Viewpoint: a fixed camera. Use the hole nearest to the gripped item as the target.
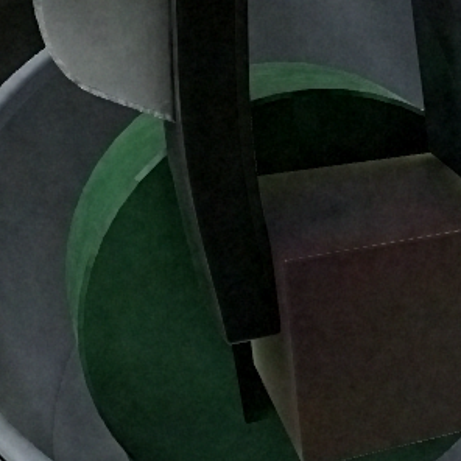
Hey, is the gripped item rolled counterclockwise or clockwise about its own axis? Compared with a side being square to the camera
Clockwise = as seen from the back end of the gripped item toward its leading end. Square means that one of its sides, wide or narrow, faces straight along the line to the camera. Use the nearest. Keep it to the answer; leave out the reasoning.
Clockwise
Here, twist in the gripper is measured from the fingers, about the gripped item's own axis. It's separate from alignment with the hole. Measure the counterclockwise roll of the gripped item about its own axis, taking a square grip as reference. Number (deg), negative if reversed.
-1
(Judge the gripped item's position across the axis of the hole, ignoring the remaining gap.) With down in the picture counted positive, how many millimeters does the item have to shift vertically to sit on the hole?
11.7 mm
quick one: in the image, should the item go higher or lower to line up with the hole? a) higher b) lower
b
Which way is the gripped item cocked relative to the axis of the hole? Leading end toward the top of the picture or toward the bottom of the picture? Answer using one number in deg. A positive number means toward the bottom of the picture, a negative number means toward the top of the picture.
-3
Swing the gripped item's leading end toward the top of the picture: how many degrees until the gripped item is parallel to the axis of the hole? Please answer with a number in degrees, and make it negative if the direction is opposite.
-3
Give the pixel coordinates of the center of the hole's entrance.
(324, 320)
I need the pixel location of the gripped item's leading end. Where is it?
(341, 259)
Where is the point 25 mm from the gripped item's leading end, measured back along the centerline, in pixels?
(409, 347)
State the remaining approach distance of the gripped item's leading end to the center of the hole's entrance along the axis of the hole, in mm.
8.0 mm
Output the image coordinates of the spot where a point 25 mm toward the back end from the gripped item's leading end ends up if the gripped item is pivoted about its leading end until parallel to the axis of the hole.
(410, 334)
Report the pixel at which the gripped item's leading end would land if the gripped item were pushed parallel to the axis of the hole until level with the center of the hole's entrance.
(324, 239)
